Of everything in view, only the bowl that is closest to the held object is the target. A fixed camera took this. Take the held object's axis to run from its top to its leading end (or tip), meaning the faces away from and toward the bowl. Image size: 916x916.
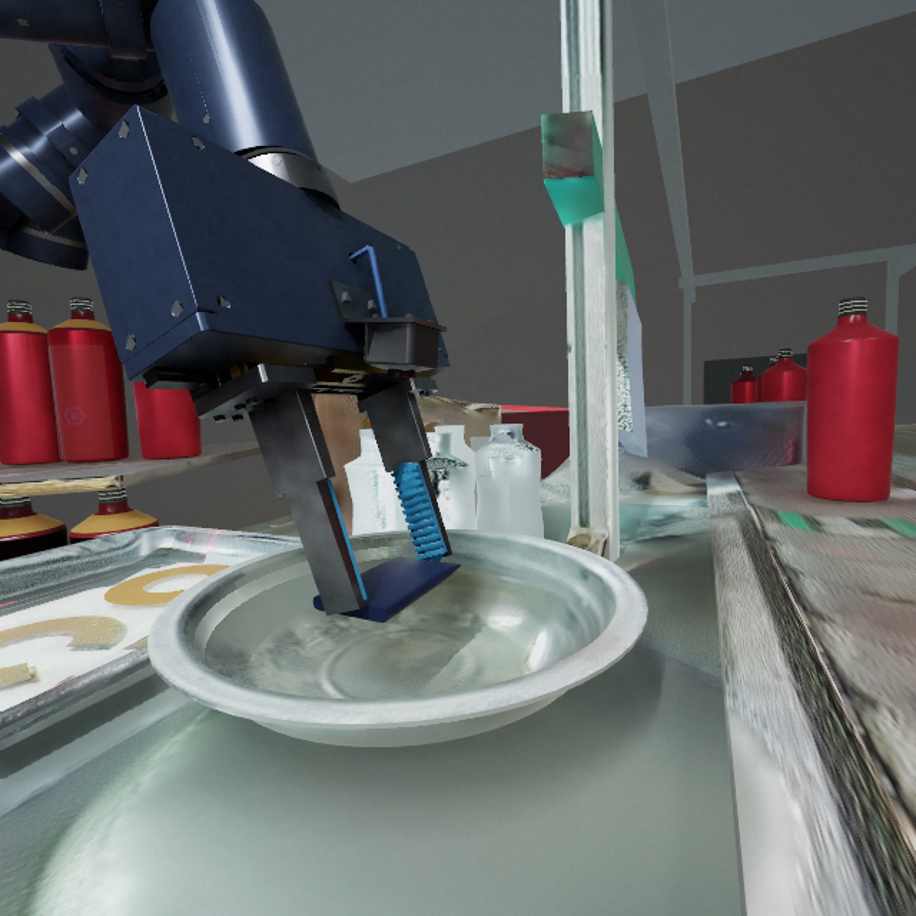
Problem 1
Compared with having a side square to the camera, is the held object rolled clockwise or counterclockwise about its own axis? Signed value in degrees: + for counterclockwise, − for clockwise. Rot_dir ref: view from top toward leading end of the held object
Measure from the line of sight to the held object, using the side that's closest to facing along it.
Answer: -35
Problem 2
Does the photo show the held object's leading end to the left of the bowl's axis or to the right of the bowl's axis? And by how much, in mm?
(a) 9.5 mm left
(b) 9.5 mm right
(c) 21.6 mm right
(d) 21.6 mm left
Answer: a
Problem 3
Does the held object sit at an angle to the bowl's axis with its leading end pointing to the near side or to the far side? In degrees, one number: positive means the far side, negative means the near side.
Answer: 1
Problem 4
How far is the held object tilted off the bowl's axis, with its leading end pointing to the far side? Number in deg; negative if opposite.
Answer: 1
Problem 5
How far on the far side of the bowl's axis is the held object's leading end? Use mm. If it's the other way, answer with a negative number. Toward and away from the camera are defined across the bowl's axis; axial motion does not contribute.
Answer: -10.2
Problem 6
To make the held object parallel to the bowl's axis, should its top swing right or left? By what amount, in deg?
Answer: 0°
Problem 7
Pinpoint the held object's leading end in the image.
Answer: (390,591)
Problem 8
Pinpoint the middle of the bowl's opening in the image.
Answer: (410,585)
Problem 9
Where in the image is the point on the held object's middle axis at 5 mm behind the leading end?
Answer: (389,580)
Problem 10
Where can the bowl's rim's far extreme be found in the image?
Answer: (405,538)
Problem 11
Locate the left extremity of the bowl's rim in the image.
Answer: (202,602)
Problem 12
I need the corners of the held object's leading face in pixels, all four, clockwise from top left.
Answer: (314,609), (392,566), (454,575), (386,624)
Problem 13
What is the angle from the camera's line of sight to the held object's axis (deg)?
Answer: 69°
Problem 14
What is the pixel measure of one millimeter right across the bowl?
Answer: 2.2
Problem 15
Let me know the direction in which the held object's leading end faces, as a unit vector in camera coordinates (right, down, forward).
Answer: [0.03, 0.99, 0.10]
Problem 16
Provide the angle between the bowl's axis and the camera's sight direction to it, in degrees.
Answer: 71°
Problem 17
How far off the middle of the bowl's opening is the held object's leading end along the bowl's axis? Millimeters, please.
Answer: 1.9 mm
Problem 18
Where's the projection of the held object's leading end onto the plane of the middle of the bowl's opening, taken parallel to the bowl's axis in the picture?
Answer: (390,595)
